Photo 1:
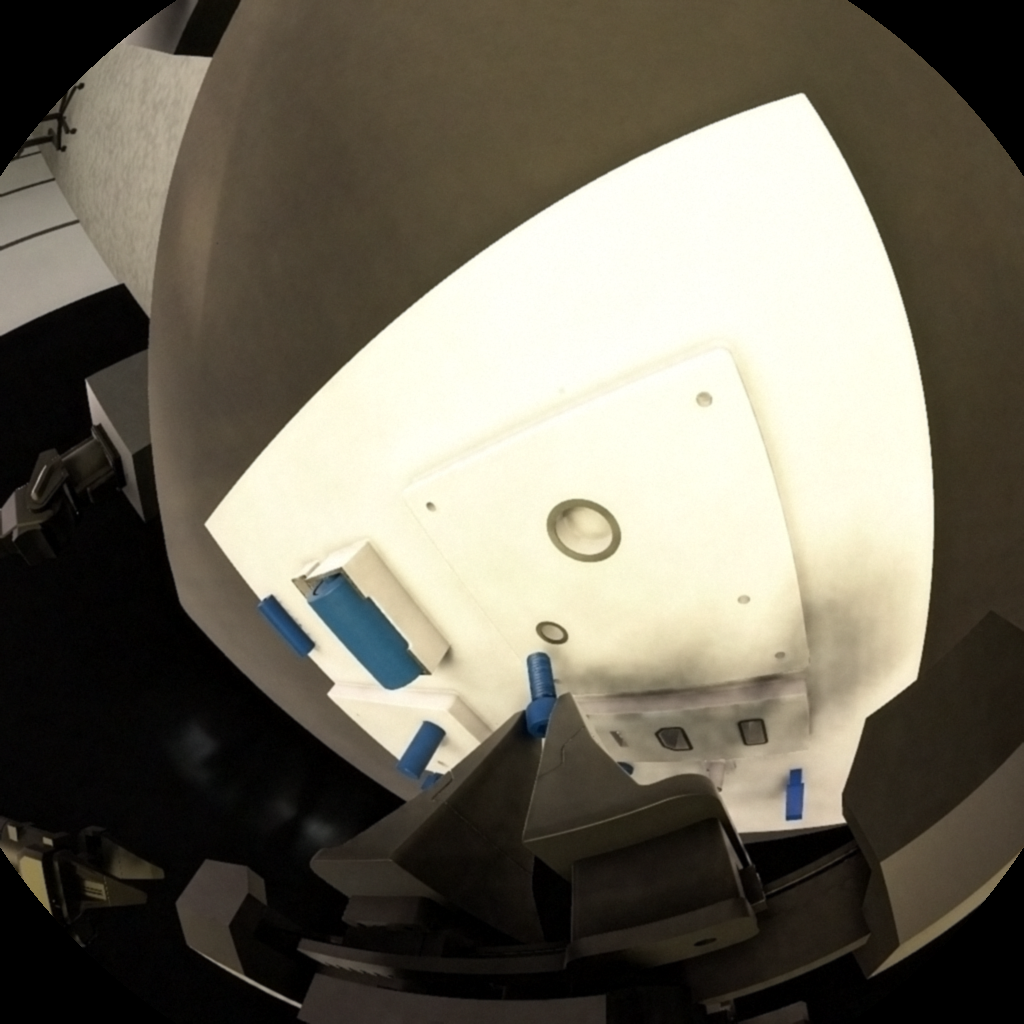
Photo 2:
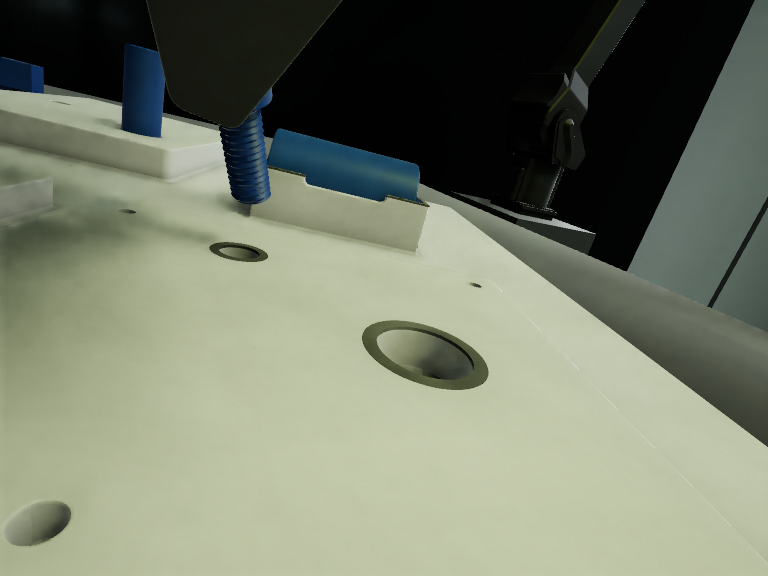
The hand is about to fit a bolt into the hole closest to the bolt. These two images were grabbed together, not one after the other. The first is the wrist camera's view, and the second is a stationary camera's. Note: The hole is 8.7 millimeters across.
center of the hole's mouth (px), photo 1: x=551, y=633
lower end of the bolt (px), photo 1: x=538, y=659
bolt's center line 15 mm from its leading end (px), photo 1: x=543, y=694
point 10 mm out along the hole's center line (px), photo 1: x=542, y=653
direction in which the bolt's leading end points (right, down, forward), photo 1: [-0.07, -0.51, 0.86]
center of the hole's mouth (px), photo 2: x=239, y=251
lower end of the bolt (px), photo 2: x=251, y=194
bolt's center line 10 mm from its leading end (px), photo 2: x=244, y=151
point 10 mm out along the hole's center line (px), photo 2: x=245, y=208
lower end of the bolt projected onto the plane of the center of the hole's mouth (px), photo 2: x=243, y=251
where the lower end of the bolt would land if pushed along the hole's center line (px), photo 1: x=550, y=632

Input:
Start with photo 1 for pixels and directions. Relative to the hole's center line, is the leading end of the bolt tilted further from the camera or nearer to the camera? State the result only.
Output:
further

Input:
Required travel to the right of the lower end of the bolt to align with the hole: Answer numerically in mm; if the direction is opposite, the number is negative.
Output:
0.7

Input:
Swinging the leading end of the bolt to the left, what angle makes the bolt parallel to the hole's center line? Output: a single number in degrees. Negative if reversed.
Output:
-25.1

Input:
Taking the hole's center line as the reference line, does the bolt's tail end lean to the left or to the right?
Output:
right
